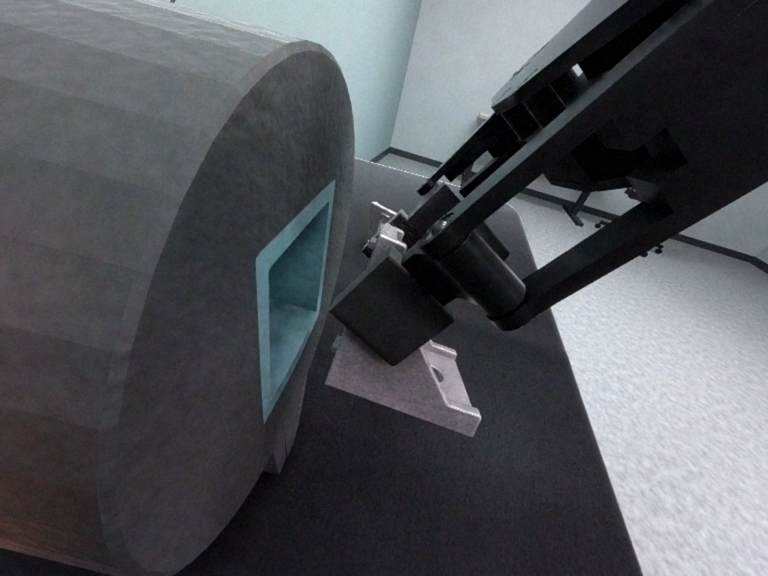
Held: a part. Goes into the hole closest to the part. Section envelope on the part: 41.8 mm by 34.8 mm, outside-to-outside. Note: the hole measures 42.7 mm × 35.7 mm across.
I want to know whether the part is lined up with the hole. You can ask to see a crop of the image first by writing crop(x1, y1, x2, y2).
crop(260, 150, 590, 480)
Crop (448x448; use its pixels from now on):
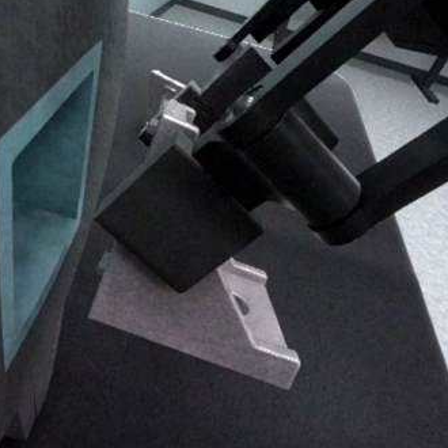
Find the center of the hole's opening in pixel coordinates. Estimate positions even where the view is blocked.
(55, 204)
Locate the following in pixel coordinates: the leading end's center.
(123, 196)
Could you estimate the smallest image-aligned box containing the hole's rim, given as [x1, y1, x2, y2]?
[11, 67, 94, 348]
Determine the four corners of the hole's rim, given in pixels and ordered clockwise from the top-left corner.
(94, 67), (76, 224), (14, 348), (11, 161)
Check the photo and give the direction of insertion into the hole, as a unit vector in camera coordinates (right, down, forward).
[-0.97, -0.26, -0.01]
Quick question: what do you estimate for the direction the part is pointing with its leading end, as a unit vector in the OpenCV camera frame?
[-0.94, -0.35, -0.05]
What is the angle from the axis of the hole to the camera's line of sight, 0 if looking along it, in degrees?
76
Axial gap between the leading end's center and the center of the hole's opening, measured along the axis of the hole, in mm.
12 mm
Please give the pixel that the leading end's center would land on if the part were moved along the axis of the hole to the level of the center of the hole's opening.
(68, 182)
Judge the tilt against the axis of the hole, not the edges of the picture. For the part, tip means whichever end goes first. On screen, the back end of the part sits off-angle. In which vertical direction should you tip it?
Up
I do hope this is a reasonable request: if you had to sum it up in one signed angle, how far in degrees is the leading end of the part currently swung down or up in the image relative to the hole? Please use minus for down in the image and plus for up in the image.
+5°
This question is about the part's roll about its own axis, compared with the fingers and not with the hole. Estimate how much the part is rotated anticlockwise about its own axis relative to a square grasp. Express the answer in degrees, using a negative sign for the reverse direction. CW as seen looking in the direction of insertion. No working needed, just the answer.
-9
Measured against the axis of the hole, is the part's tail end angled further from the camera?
yes
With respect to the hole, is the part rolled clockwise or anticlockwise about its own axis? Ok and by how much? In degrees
20 degrees clockwise
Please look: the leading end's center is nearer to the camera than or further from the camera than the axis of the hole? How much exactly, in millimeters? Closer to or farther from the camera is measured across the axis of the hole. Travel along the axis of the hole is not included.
6 mm further
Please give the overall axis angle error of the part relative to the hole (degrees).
6
